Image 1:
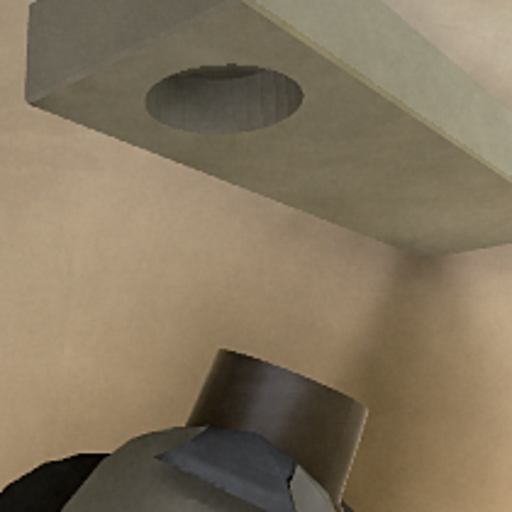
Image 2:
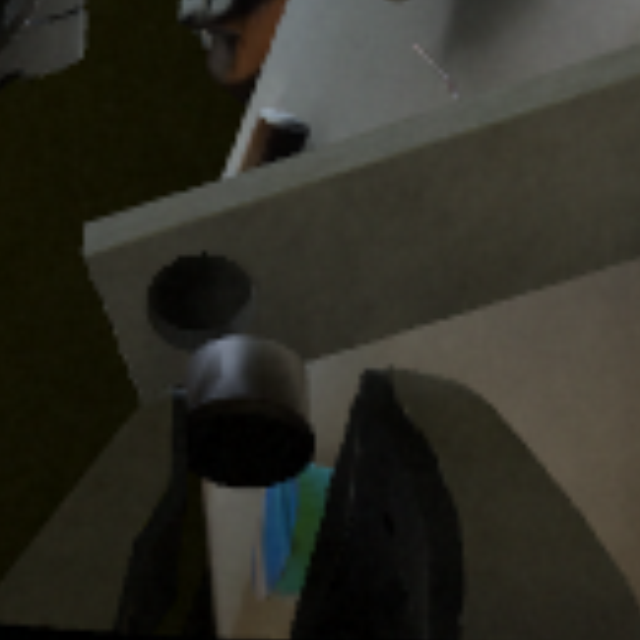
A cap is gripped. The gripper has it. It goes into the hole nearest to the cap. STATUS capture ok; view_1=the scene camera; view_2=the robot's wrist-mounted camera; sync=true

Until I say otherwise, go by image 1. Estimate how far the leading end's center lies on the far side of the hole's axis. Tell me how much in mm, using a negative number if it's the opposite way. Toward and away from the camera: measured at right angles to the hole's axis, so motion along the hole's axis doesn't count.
1.9

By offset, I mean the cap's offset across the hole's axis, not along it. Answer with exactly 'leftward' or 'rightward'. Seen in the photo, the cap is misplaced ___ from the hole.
rightward

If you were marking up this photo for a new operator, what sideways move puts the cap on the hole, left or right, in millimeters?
Left, 5.4 mm

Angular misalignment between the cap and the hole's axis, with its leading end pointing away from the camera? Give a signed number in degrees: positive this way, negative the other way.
0

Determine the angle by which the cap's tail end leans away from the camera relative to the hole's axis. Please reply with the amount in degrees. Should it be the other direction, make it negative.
0

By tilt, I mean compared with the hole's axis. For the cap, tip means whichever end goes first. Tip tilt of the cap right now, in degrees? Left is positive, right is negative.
-23°
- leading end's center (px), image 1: [291, 380]
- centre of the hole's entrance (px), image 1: [223, 102]
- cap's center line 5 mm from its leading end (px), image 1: [272, 431]
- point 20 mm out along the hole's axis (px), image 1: [229, 298]
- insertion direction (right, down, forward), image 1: [-0.01, -0.96, 0.27]
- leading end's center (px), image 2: [246, 375]
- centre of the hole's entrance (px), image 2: [201, 303]
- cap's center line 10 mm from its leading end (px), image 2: [243, 445]
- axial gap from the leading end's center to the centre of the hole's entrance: 27.6 mm
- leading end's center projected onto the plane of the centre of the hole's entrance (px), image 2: [226, 274]
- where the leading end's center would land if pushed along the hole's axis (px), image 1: [277, 107]

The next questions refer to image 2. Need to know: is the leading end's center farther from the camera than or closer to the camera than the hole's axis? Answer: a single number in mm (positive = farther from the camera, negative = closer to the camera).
-4.0
